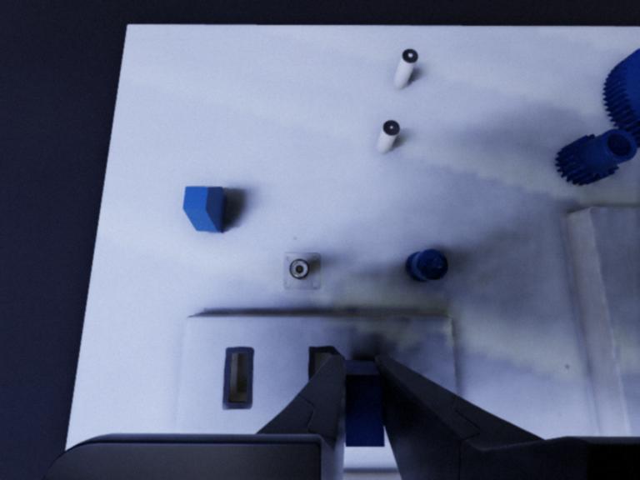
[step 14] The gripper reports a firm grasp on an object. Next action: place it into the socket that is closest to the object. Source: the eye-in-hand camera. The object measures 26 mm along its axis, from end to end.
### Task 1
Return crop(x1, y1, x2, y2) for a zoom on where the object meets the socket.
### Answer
crop(290, 320, 420, 450)
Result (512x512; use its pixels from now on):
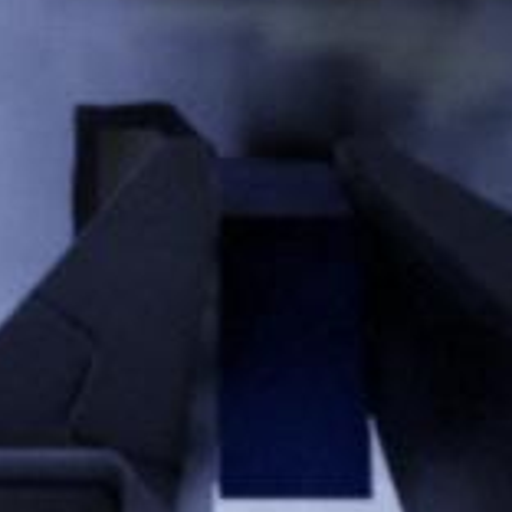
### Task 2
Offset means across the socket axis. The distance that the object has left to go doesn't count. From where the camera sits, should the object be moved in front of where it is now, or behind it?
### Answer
in front
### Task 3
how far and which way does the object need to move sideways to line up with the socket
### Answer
10.6 mm left
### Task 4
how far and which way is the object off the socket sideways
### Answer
10.6 mm right
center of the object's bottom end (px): (252, 242)
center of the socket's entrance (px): (144, 220)
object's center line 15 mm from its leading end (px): (272, 299)
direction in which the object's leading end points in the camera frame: [0.00, 0.16, 0.99]
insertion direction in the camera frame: [0.00, 0.18, 0.98]
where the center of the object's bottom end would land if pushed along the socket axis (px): (249, 234)
